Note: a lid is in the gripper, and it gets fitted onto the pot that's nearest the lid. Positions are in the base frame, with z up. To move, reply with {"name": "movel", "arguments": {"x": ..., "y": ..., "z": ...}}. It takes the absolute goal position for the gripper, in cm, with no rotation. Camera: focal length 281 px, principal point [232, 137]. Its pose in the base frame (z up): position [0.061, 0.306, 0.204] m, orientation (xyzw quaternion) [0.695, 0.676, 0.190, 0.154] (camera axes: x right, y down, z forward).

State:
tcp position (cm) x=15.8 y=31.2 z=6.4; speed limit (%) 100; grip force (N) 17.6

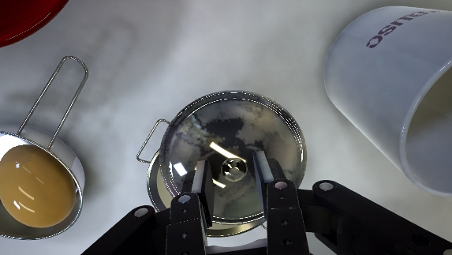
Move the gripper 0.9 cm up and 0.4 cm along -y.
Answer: {"name": "movel", "arguments": {"x": 15.8, "y": 30.8, "z": 7.3}}
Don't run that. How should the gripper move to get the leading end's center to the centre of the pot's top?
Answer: {"name": "movel", "arguments": {"x": 18.5, "y": 30.2, "z": 5.3}}
